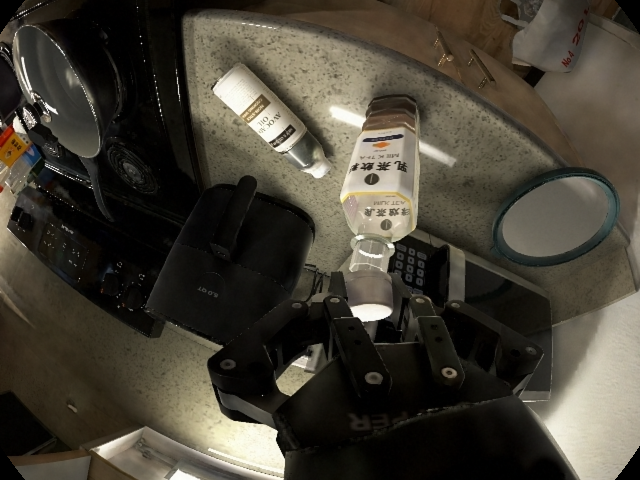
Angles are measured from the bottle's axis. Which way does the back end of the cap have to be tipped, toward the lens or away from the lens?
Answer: Away from the lens
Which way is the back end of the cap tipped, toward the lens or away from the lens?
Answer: Toward the lens
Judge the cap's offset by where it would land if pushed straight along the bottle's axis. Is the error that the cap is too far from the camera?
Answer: No
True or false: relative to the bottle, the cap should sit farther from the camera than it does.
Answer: True
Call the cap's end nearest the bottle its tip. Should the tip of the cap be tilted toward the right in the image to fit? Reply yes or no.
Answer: yes
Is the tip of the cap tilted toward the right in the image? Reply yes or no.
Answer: no
